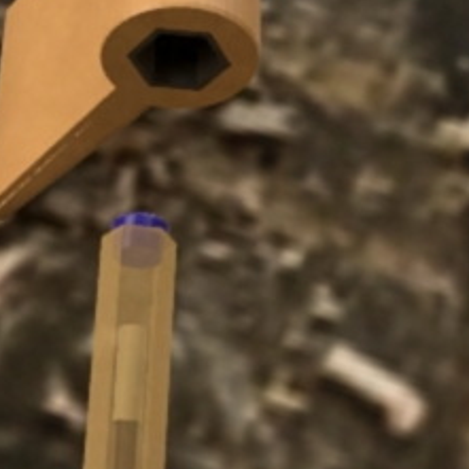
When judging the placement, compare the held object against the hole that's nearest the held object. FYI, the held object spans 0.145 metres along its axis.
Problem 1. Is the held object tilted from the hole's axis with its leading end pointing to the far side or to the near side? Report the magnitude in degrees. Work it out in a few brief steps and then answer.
If it were straight, the held object would be seen about 57° from end-on
It's seen about 63° from end-on
Its tail end leans 63 - 57 = 6° to the far side, so its leading end points to the near side
So: Near side, 6 degrees
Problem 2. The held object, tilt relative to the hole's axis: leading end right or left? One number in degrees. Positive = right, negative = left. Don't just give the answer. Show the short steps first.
Leading end at (140, 223)
20 mm back along its center line: (128, 404)
If it were straight, that would be at (131, 395)
The difference has a component of 2.8 px left
At about 10.23 px/mm, that's 2.8 / 10.23 = 0.3 mm
Its tail end leans asin(0.3 / 20) = 1° that way, so its leading end points right
So: 1
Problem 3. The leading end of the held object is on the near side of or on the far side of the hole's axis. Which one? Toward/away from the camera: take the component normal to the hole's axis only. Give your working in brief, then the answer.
Leading end at (140, 223), hole at (178, 60)
Gap along the axis ≈ 18.5 mm
Pushed straight in, it lands at (147, 84)
Its miss has a component of 25.0 px to the far side
Scale that way ≈ 5.83 px/mm
Offset = 25.0 / 5.83 = 4.3 mm
So: Far side
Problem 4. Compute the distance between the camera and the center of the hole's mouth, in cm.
15.4 cm
